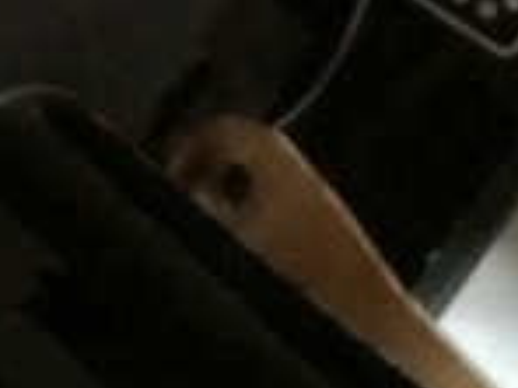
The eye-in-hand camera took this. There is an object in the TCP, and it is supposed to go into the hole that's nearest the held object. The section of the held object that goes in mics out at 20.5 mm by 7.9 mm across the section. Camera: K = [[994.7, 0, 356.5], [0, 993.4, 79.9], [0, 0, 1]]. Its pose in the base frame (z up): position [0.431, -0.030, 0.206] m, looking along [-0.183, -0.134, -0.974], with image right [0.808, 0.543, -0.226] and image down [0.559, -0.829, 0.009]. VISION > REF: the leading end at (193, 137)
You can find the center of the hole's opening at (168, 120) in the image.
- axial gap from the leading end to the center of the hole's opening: 5.1 mm
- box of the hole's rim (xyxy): [119, 60, 215, 176]
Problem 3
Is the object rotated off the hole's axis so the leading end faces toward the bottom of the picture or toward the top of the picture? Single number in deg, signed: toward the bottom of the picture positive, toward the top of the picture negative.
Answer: -11
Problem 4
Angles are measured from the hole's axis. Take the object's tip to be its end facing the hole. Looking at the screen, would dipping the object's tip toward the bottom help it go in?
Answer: Yes
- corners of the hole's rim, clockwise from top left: (199, 60), (215, 67), (140, 176), (119, 175)
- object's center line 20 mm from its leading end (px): (277, 230)
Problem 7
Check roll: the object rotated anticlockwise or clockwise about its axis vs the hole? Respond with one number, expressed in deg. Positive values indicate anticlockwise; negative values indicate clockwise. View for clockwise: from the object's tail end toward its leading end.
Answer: +1
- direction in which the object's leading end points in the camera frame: [-0.68, -0.70, 0.22]
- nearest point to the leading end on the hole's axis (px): (193, 138)
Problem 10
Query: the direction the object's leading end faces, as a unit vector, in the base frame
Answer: [-0.98, 0.18, -0.07]
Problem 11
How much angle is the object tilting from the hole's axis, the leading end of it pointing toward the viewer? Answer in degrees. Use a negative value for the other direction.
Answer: -1
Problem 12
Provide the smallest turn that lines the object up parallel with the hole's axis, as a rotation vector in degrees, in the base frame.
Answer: [0, 4, 10]
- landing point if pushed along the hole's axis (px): (168, 119)
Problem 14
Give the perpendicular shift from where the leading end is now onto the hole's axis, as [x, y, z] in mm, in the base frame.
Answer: [0.0, -0.2, -0.4]
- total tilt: 11°
